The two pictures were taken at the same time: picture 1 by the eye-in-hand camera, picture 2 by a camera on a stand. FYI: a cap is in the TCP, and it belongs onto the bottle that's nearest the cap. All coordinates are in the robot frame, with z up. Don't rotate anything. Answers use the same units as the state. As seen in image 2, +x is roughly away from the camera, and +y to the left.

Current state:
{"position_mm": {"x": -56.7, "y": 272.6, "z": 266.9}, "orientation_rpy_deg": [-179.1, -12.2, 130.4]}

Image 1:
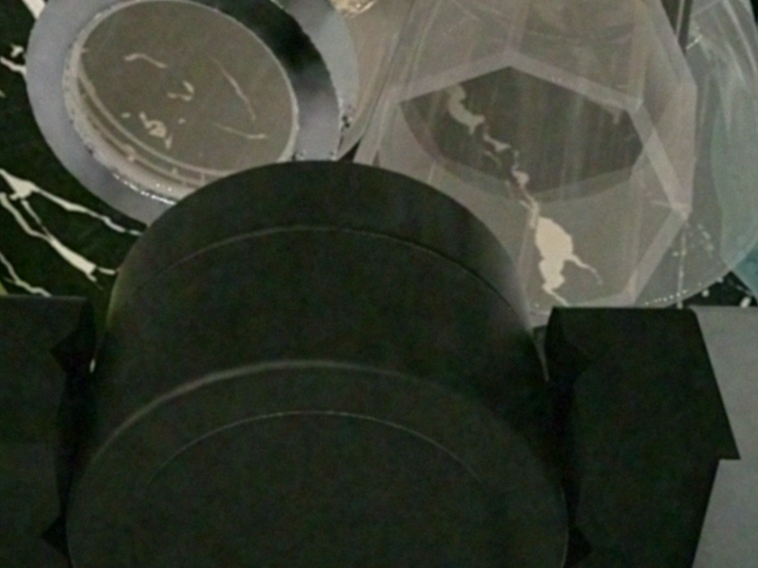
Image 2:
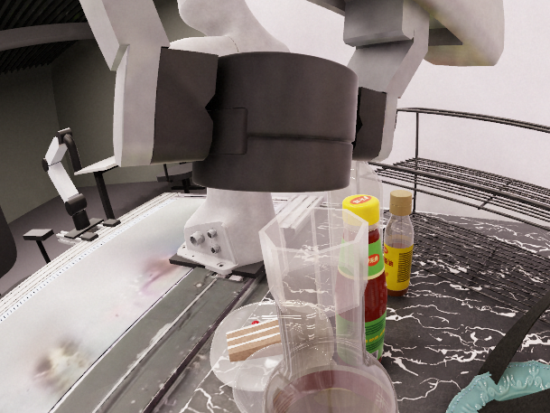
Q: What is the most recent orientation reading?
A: [-179.1, -12.2, 130.4]
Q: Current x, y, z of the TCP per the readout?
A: {"x": -56.7, "y": 272.6, "z": 266.9}
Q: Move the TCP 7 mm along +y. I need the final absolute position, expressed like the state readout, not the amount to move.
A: {"x": -56.7, "y": 279.6, "z": 266.9}
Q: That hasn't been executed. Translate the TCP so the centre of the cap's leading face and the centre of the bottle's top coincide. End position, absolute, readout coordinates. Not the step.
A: {"x": -45.8, "y": 264.8, "z": 250.2}
